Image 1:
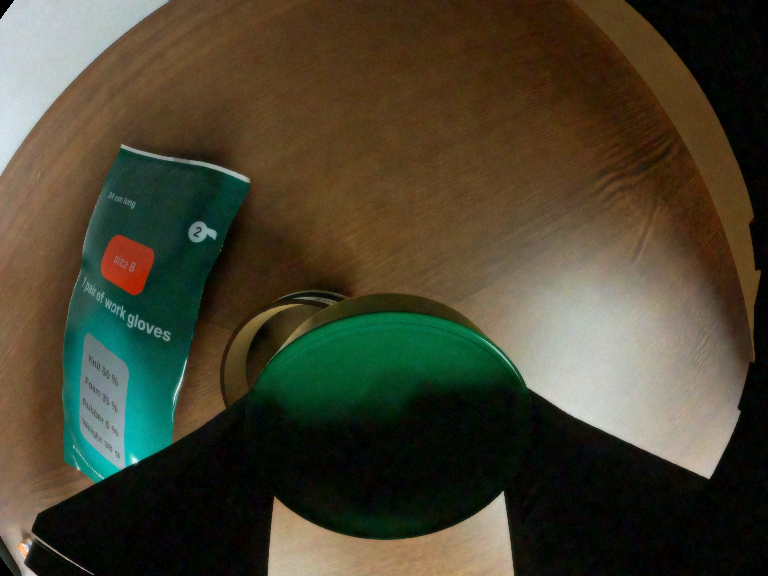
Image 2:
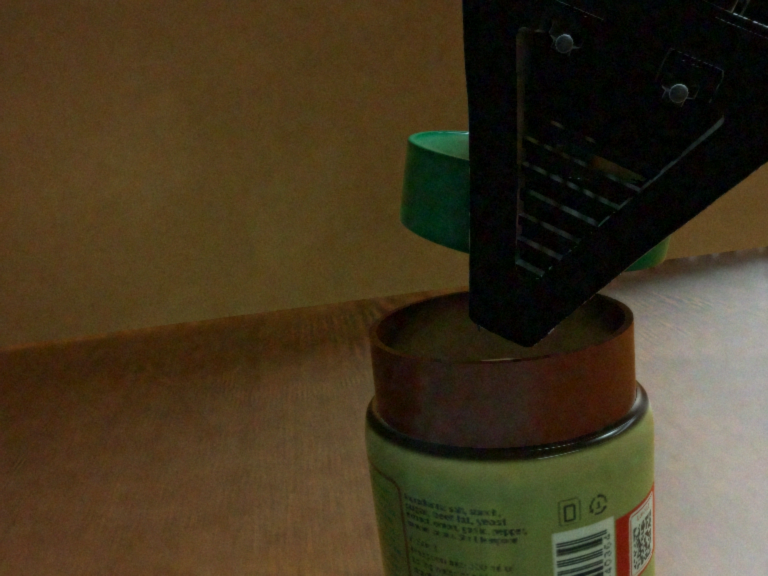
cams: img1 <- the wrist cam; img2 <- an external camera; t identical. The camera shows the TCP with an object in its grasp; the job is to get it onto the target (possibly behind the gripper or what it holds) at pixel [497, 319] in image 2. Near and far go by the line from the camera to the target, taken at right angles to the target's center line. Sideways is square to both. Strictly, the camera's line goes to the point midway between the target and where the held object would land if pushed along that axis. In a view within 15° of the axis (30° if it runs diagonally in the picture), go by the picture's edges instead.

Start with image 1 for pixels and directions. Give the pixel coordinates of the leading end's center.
(387, 410)

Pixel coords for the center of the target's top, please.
(300, 389)

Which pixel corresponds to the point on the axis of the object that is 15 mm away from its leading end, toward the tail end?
(389, 443)

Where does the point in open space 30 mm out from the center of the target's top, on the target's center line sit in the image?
(269, 421)

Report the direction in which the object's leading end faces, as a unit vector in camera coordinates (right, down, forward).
[-0.02, -0.18, 0.98]

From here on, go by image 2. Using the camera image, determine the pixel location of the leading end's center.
(529, 232)

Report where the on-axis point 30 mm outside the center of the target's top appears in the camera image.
(488, 187)

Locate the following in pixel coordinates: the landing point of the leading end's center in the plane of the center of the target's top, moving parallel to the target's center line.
(533, 287)

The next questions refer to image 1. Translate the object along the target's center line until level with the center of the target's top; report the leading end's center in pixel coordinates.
(387, 395)

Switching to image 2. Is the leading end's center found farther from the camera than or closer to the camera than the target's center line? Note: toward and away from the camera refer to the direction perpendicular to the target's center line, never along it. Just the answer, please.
Farther

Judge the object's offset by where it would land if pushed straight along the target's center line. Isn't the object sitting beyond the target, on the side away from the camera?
Yes

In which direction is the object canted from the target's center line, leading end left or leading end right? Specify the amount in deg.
13 degrees left

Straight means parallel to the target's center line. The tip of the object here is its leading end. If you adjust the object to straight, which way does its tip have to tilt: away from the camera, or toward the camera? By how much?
Toward the camera, 3 degrees

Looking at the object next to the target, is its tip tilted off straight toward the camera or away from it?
Its tip is tilted off away from the camera.
